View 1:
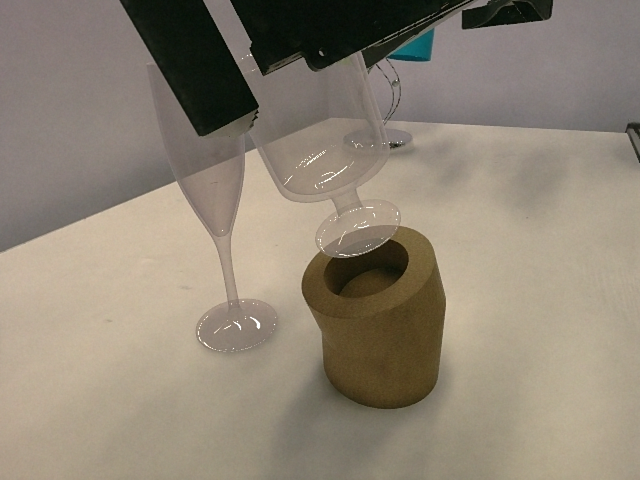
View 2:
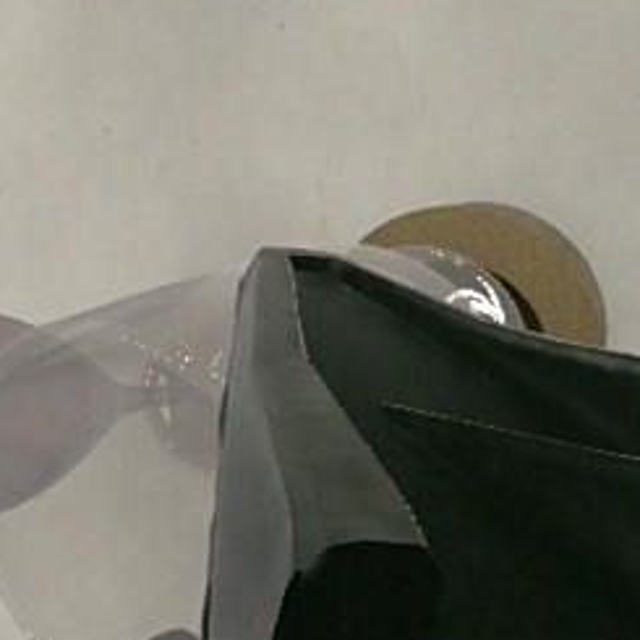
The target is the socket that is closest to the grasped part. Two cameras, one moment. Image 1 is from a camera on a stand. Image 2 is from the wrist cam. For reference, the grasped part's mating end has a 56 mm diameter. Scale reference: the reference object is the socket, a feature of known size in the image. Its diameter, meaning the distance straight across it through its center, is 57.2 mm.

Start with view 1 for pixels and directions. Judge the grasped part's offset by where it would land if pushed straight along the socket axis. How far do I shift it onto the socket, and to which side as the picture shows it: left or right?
4.1 mm to the left
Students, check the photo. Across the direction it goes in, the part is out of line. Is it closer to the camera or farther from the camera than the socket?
Farther
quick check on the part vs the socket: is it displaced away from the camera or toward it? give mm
away from the camera, 6.6 mm
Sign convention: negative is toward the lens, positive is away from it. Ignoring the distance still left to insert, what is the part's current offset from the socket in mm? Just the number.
6.6
